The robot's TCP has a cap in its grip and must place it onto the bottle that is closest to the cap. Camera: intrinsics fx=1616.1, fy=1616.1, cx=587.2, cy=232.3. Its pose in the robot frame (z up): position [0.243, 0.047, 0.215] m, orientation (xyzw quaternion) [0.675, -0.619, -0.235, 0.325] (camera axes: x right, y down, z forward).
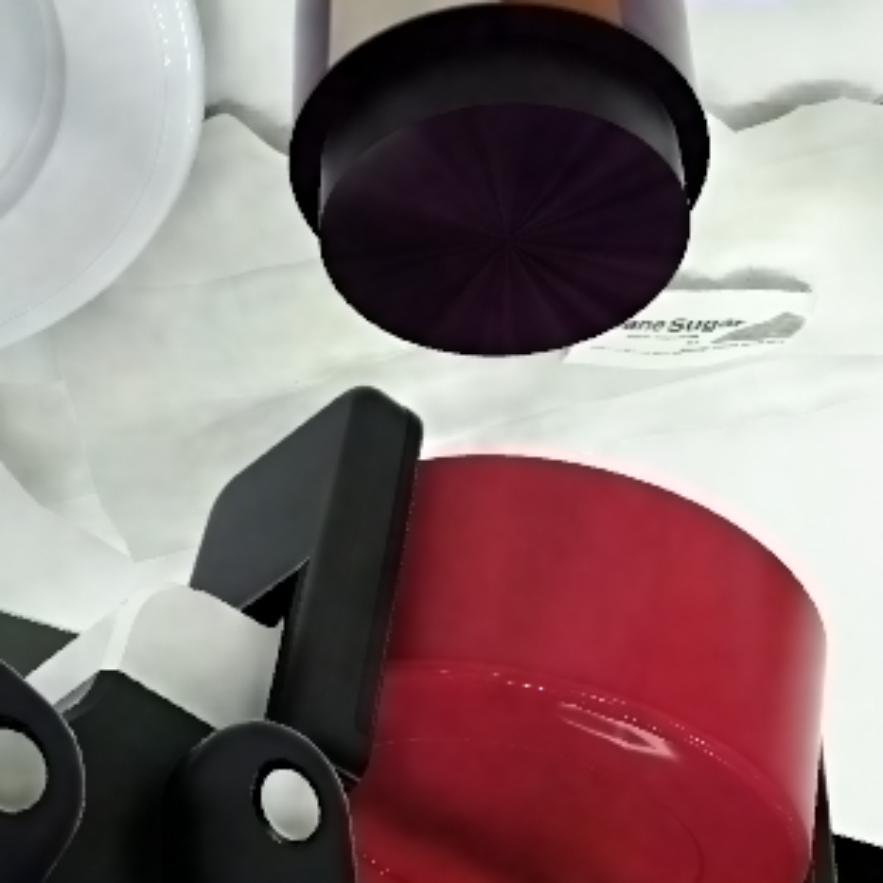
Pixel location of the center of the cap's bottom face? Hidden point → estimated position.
[554, 620]
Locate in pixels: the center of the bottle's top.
[506, 240]
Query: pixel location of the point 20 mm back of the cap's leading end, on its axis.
[510, 829]
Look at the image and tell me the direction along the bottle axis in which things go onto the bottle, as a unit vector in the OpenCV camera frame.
[-0.09, -0.73, 0.68]
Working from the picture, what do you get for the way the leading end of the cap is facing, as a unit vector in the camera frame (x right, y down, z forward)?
[0.17, -0.70, 0.70]
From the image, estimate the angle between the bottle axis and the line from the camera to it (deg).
47°
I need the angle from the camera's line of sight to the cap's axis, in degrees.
59°
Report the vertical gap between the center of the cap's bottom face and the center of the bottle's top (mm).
49.8 mm
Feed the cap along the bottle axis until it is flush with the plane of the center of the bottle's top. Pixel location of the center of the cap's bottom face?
[522, 224]
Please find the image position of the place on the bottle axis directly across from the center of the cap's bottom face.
[534, 635]
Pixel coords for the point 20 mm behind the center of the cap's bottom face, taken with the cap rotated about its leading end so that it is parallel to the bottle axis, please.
[571, 835]
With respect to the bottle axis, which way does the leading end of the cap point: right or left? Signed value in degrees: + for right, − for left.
+14
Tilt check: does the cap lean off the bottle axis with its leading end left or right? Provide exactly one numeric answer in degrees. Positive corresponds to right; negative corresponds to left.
+14
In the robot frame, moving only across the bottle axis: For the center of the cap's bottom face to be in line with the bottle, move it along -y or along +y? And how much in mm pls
+y, 1.6 mm
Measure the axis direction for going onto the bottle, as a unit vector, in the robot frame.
[0.00, 0.00, -1.00]
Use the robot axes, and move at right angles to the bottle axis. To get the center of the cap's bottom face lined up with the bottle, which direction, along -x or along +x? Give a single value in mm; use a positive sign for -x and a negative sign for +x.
+2.6
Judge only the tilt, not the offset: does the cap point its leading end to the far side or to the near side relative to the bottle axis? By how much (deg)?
Far side, 2°
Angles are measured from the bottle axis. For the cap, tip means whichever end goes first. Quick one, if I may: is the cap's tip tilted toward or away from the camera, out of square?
Away
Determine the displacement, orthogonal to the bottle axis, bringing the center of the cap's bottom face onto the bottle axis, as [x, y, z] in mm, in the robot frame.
[-2.6, 1.6, 0.0]
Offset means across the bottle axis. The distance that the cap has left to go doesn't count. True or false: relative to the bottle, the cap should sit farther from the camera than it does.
True
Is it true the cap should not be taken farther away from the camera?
No
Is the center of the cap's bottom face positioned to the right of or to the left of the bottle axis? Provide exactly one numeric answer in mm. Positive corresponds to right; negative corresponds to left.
+1.9
